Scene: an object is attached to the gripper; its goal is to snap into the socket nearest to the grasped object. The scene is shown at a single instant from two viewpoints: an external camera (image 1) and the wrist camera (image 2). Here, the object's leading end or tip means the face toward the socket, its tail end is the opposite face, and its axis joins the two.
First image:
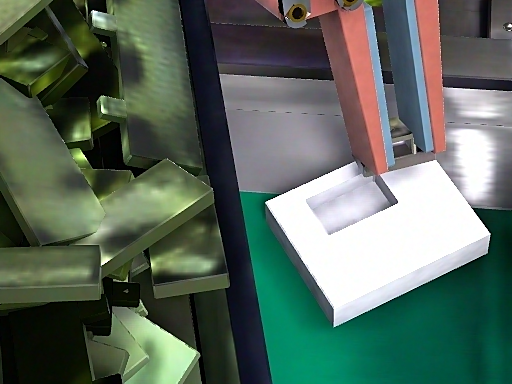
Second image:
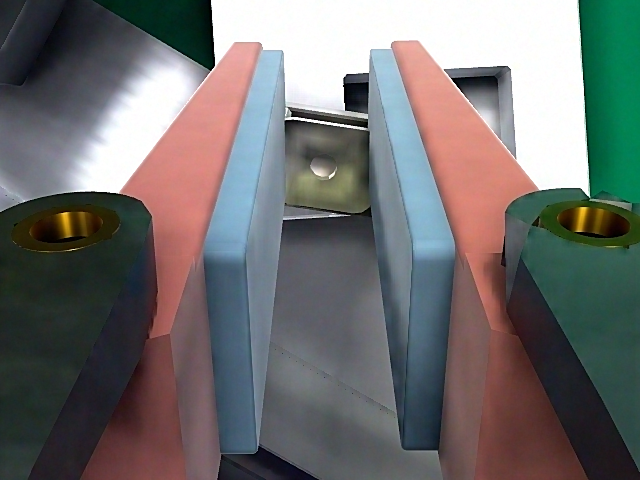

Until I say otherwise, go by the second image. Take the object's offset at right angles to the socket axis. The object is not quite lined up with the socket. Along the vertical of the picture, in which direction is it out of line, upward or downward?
Downward

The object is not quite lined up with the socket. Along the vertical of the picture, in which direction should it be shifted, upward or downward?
Upward

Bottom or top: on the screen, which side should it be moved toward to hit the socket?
top

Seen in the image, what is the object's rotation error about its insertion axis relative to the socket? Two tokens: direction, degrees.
clockwise 12

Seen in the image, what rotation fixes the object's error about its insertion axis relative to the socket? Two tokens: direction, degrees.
anticlockwise 12

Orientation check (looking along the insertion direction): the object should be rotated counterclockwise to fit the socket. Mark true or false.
True

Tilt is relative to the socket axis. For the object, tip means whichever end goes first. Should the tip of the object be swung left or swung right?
It should be swung left.

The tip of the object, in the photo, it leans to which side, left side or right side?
right

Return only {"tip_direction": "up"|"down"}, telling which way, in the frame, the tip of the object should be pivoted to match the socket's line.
{"tip_direction": "down"}

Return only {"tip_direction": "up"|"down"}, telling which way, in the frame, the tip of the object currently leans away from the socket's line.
{"tip_direction": "up"}

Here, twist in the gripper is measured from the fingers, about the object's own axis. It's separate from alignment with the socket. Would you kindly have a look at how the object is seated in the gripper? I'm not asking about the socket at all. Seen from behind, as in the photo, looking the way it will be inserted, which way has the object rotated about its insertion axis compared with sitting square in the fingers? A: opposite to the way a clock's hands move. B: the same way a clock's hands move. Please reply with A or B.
B

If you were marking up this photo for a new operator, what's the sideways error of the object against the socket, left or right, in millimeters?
Left, 19.6 mm

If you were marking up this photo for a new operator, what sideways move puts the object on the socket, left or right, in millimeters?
Right, 19.6 mm
